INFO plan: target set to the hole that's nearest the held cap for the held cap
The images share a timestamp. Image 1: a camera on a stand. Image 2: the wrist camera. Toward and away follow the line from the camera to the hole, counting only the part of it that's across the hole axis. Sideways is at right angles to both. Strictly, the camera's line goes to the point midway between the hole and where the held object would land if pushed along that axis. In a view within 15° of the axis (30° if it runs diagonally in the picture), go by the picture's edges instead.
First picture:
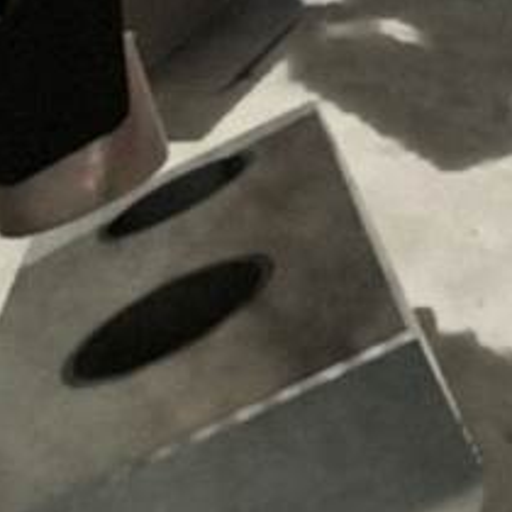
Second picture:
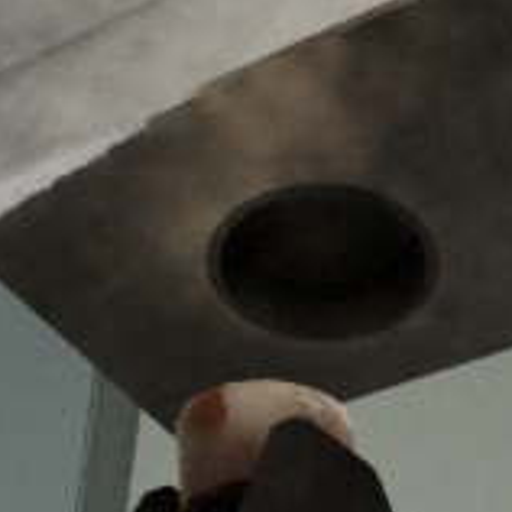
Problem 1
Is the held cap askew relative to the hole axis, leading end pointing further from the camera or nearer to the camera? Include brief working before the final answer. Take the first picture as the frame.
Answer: If it were straight, the held cap would be seen about 79° from end-on
It's seen about 77° from end-on
Its tail end leans 79 - 77 = 2° nearer to the camera, so its leading end points further from the camera
Answer: Further
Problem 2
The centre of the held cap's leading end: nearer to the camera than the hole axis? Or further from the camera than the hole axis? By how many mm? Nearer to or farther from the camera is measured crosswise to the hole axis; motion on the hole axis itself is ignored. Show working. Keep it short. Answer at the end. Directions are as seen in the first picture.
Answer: The first picture: leading end at (84, 194), hole at (165, 318)
The second picture: leading end at (264, 425), hole at (323, 268)
Let g be the gap along the axis, d the offset away from the first picture's camera, and s the offset to the right in the first picture
s ≈ -1.3 mm
In the first picture it looks 15.3 mm out along the axis: 0.95 g + 0.3 d = 15.3
In the second picture it looks -7.3 mm across the axis (right is positive): 0.8 d + 0.6 s = -7.3
Solving: g = 18.7 mm, d = -8.1 mm
Answer: Nearer, 8.1 mm
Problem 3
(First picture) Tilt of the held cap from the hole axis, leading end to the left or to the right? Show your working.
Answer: Leading end at (84, 194)
10 mm back along its center line: (45, 108)
If it were straight, that would be at (39, 110)
The difference has a component of 5.9 px to the right
At about 9.72 px/mm, that's 5.9 / 9.72 = 0.6 mm
Its tail end leans asin(0.6 / 10) = 3° that way, so its leading end points to the left
Answer: Left
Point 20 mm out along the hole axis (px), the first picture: (82, 166)
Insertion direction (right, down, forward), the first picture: [0.40, 0.85, 0.35]
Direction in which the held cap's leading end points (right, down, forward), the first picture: [0.33, 0.87, 0.37]
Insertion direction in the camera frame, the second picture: [-0.02, -0.87, 0.49]
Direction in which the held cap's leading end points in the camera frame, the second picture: [-0.04, -0.90, 0.43]
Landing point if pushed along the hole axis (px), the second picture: (262, 293)
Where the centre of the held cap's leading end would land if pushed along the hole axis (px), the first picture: (167, 343)
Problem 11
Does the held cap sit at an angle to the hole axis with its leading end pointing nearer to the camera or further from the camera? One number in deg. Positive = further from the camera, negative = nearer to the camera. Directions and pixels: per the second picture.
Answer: -4
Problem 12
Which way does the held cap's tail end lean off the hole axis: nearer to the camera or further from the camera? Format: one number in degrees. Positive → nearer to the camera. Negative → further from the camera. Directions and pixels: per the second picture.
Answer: -4
